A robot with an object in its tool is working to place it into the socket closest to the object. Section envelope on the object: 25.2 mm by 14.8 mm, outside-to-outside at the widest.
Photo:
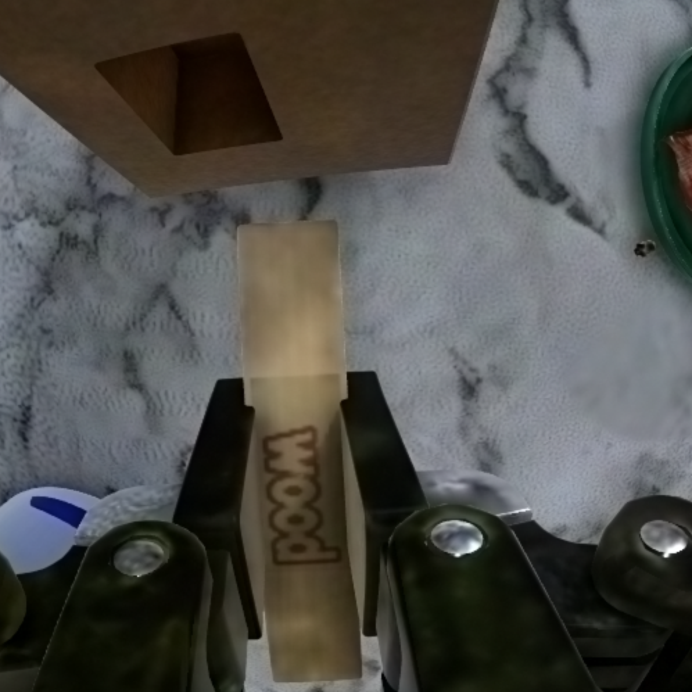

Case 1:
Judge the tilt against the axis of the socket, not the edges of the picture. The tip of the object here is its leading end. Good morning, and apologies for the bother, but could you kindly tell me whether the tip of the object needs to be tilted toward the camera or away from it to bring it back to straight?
Away
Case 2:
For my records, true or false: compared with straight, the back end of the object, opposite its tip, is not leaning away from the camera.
False
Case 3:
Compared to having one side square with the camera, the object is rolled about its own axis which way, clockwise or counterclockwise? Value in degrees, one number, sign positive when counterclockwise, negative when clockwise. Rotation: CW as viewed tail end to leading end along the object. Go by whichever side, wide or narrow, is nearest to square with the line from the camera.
2
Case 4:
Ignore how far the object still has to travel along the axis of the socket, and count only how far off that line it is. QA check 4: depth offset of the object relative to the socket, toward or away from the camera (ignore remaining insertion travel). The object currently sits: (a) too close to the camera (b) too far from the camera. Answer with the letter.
b
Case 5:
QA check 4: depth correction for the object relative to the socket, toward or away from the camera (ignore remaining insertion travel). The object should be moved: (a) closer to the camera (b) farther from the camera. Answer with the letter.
a
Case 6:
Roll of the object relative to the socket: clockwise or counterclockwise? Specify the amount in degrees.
clockwise, 7 degrees
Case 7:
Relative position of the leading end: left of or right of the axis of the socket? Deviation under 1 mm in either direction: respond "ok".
right
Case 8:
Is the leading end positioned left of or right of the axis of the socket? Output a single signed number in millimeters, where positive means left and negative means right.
-13.6
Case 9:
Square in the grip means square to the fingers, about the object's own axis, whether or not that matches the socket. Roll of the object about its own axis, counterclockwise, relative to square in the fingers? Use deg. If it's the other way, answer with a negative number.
2
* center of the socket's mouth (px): x=199, y=105
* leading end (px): x=291, y=237
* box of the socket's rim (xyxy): [91, 31, 283, 156]
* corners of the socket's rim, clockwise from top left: x=91, y=64, x=239, y=31, x=283, y=140, x=174, y=156
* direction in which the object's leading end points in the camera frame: [-0.06, -0.99, 0.09]
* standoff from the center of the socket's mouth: 15.0 mm
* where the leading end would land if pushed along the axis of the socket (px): x=286, y=156
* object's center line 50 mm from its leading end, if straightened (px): x=312, y=536
